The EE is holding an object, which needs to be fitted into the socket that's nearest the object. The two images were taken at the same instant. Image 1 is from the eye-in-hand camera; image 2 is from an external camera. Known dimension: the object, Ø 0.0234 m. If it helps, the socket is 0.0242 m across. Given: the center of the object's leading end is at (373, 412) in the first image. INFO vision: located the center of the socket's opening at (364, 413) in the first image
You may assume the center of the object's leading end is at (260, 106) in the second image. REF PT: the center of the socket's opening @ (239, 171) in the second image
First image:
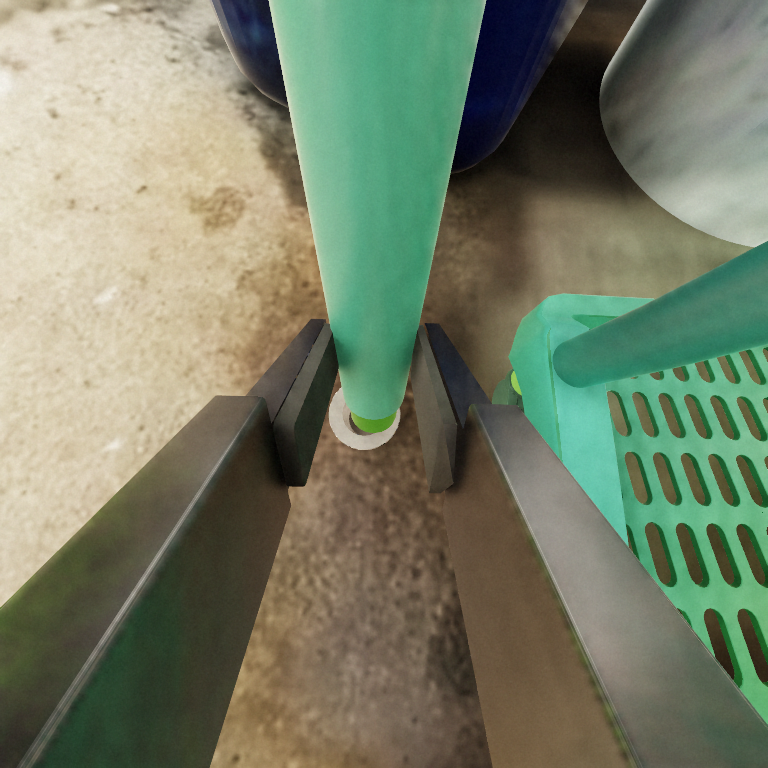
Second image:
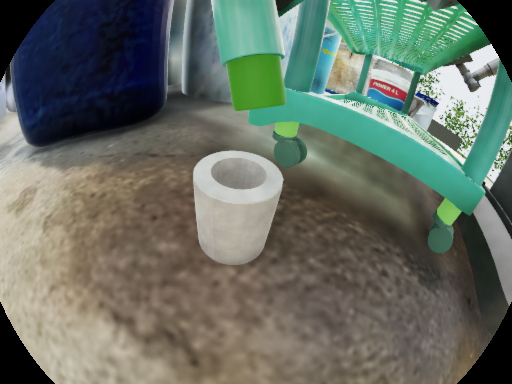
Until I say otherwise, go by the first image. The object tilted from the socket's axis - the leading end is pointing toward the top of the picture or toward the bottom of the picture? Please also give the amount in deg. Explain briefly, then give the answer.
Leading end at (373, 412)
50 mm back along its center line: (374, 336)
If it were straight, that would be at (373, 394)
The difference has a component of 60.4 px toward the top of the picture
At about 3.54 px/mm, that's 60.4 / 3.54 = 17.1 mm
Its upper end leans asin(17.1 / 50) = 20° that way, so its leading end points toward the bottom of the picture
Answer: 20° down
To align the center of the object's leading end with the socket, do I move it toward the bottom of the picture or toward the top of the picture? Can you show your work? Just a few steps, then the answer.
Leading end at (373, 412), socket at (364, 413)
Gap along the axis ≈ 28.2 mm
Pushed straight in, it lands at (373, 417)
Its miss has a component of 4.3 px toward the bottom of the picture
Scale that way ≈ 1.84 px/mm
Offset = 4.3 / 1.84 = 2.3 mm
Answer: Up
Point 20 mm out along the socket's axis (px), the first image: (363, 409)
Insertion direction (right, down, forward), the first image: [-0.04, 0.20, 0.98]
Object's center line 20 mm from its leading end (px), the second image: (252, 56)
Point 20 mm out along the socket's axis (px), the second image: (244, 127)
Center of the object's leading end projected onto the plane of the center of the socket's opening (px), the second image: (250, 169)
